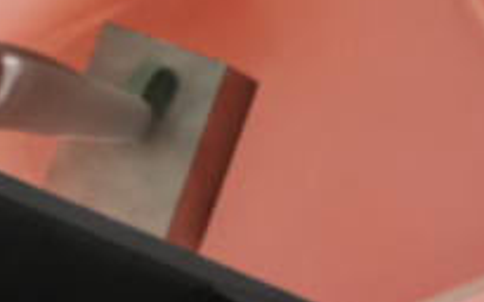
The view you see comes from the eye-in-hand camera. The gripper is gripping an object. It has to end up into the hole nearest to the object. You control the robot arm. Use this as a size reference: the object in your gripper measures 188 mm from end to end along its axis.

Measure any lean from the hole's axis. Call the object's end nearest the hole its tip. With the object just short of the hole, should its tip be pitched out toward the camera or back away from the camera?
Out toward the camera
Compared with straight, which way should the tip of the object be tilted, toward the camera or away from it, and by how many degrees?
Toward the camera, 3°
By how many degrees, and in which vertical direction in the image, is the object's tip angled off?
4° up
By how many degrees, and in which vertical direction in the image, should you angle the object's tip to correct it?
4° down
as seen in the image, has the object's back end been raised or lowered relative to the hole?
it's been lowered.
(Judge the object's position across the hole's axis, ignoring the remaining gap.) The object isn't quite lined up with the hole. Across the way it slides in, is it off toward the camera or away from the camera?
away
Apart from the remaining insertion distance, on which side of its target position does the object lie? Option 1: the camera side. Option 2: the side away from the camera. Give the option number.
2
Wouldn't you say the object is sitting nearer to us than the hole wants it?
No
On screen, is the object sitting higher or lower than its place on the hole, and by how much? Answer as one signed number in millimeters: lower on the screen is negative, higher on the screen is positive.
-6.2 mm
